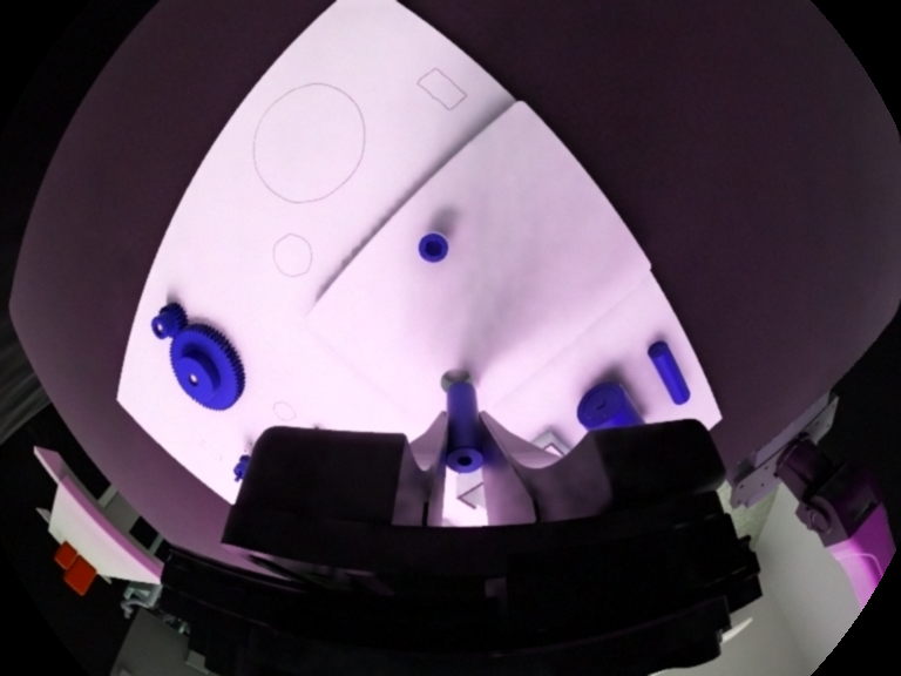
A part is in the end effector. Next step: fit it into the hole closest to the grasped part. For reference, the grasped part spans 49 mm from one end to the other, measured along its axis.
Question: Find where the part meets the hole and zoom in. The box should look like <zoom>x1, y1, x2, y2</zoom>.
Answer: <zoom>390, 350, 540, 500</zoom>
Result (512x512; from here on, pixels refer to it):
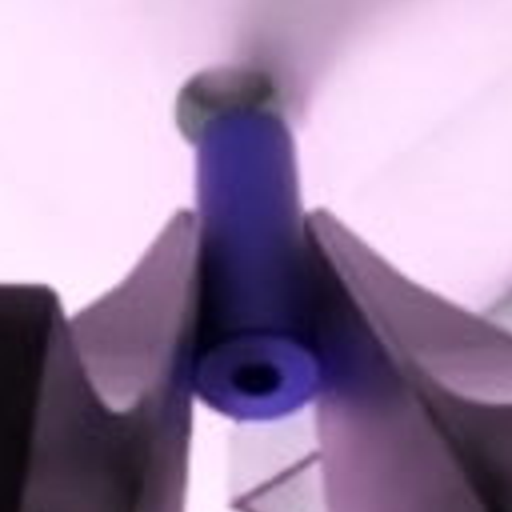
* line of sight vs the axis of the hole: 31.3°
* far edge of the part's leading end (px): [246, 192]
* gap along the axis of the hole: 6.4 mm
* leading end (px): [245, 150]
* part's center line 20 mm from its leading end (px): [249, 231]
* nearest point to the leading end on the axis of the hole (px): [230, 134]
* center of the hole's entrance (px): [229, 112]
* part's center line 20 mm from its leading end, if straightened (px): [248, 230]
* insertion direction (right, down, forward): [0.00, -0.40, 0.91]
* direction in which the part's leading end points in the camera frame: [0.00, -0.41, 0.91]

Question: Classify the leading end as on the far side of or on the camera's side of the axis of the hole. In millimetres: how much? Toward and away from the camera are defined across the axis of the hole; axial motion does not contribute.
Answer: 3.1 mm to the far side

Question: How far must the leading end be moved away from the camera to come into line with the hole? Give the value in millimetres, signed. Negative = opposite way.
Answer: -3.1
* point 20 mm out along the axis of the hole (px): [231, 186]
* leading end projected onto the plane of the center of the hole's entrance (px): [244, 128]

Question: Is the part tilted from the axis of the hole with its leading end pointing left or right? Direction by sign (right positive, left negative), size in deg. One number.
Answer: -0.3

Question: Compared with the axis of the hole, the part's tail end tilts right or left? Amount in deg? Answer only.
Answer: 0.3° right
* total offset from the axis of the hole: 3.8 mm
